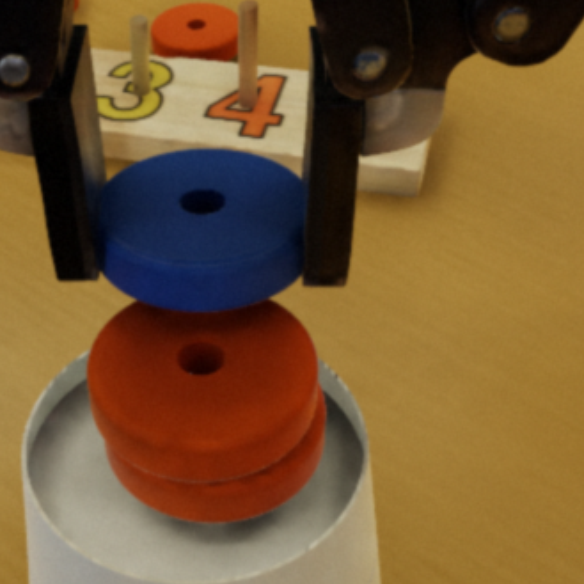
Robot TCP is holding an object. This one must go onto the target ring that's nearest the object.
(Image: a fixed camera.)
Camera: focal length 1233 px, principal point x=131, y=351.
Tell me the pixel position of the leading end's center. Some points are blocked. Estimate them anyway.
x=203, y=250

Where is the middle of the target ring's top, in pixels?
x=201, y=356

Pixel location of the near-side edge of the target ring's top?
x=204, y=444

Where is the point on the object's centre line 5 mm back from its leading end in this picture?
x=203, y=225

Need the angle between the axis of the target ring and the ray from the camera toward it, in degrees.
45

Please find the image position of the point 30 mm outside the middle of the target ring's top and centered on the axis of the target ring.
x=194, y=210

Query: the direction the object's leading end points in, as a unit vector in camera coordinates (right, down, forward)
[0.06, 0.78, 0.63]

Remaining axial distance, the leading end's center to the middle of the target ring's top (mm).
4.2 mm

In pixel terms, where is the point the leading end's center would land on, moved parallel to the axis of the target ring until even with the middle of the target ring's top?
x=204, y=268

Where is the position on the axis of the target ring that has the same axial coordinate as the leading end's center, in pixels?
x=200, y=338

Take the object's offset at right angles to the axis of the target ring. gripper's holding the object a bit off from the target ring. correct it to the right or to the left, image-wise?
to the left

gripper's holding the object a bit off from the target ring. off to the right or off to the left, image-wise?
to the right

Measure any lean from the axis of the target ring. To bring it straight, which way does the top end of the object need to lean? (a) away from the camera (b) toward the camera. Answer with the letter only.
b

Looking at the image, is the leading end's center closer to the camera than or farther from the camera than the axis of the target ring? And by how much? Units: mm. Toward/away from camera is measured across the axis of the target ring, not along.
21.5 mm farther

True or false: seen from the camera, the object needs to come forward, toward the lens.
True
